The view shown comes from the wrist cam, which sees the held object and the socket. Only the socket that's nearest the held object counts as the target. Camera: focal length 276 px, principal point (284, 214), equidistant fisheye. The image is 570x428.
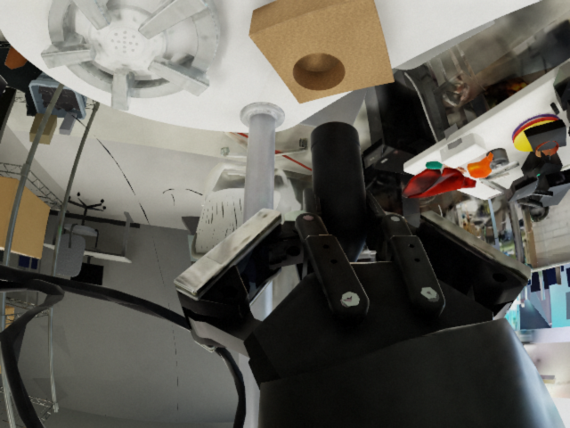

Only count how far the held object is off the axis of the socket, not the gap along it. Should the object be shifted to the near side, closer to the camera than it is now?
Yes

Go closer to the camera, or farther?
Closer.

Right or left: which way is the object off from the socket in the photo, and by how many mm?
Right, 6.0 mm

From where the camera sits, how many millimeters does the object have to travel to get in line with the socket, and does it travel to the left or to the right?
6.0 mm, to the left
